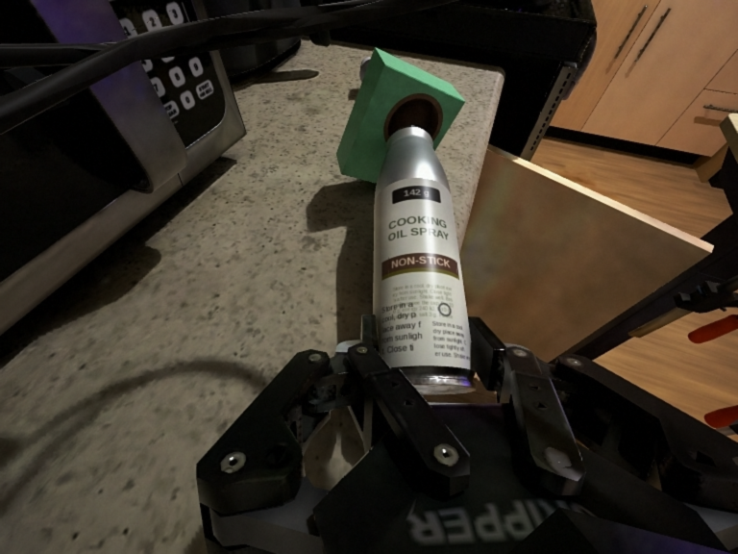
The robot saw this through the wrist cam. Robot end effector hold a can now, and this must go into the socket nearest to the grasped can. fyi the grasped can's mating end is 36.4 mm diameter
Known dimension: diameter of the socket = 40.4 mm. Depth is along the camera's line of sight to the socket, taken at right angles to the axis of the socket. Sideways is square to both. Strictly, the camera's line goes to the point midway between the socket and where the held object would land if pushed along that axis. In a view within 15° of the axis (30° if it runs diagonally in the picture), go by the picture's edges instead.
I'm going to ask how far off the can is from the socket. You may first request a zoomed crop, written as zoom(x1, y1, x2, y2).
zoom(330, 20, 600, 290)
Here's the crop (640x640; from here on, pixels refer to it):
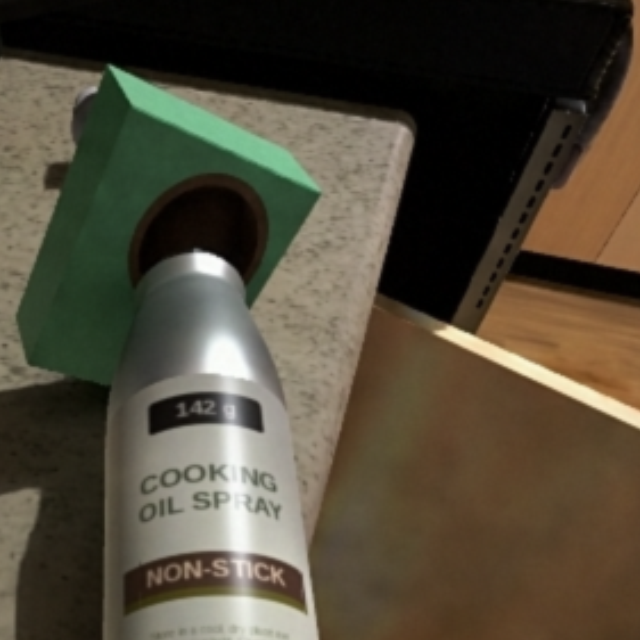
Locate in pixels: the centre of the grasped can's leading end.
[186, 280]
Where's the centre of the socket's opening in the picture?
[198, 251]
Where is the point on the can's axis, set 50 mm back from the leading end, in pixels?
[194, 395]
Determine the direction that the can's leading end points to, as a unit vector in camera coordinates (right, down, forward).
[0.02, -0.90, 0.44]
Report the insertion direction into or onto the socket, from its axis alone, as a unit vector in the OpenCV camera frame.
[-0.20, -0.80, 0.57]
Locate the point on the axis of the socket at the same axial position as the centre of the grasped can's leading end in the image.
[202, 258]
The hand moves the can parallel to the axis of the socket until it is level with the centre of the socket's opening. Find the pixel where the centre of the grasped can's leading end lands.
[183, 274]
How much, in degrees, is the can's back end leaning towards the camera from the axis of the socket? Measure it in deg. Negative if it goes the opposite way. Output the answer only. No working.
-1
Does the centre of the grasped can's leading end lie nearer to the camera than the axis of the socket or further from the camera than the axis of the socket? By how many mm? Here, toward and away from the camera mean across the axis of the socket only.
further, 3.7 mm
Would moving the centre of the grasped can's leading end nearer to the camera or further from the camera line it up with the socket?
nearer
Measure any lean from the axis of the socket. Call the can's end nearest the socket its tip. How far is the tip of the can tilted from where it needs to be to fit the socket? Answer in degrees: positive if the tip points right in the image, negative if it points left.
+15°
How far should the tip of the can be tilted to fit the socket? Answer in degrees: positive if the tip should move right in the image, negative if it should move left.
-15°
